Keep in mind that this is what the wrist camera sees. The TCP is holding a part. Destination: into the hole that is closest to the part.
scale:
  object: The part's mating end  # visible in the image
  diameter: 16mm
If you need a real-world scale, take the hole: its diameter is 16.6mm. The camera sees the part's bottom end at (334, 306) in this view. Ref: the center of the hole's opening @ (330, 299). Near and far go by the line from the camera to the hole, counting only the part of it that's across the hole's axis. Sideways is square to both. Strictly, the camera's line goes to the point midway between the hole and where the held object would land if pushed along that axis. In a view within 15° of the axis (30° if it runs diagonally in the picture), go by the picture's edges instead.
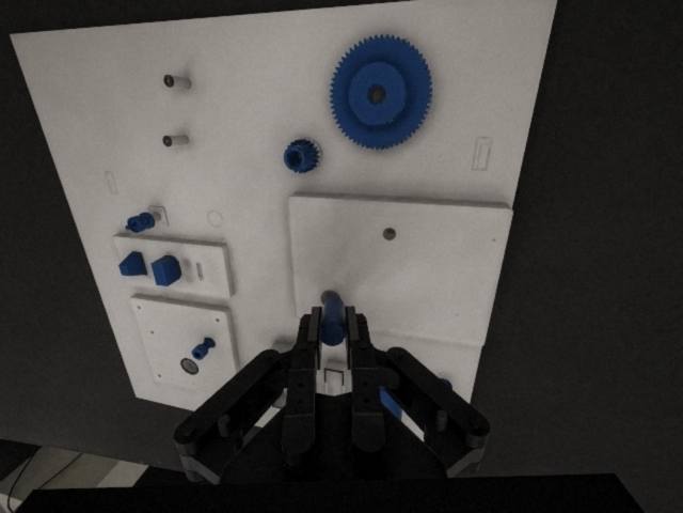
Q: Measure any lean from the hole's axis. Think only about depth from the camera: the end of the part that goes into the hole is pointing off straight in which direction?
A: Away from the camera

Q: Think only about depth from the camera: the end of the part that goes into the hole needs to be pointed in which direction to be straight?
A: Toward the camera

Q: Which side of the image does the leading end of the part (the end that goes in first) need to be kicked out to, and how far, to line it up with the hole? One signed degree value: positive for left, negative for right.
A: -8°

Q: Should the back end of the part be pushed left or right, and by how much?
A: Left, 8°
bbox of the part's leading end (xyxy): [323, 296, 344, 316]
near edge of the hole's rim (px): (334, 291)
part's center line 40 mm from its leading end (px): (333, 328)
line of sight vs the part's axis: 20 degrees
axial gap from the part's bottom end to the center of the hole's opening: 9.4 mm
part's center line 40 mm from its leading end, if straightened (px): (318, 338)
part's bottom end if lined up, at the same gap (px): (327, 305)
